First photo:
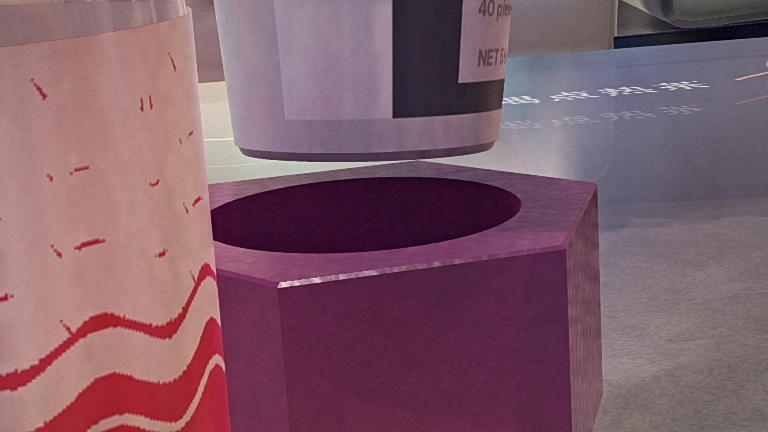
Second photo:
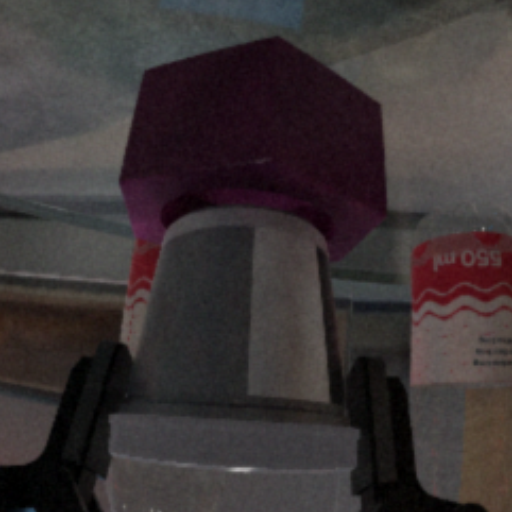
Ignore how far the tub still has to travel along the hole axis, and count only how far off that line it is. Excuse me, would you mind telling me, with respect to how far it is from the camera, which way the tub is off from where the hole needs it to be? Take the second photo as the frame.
Too near the camera

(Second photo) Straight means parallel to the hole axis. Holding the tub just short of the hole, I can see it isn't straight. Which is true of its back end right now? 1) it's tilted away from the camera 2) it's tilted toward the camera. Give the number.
2

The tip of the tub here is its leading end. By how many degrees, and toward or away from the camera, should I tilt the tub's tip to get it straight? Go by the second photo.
6 degrees, toward the camera.

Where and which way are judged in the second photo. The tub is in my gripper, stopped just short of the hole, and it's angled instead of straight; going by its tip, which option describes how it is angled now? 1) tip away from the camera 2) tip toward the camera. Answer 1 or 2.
1
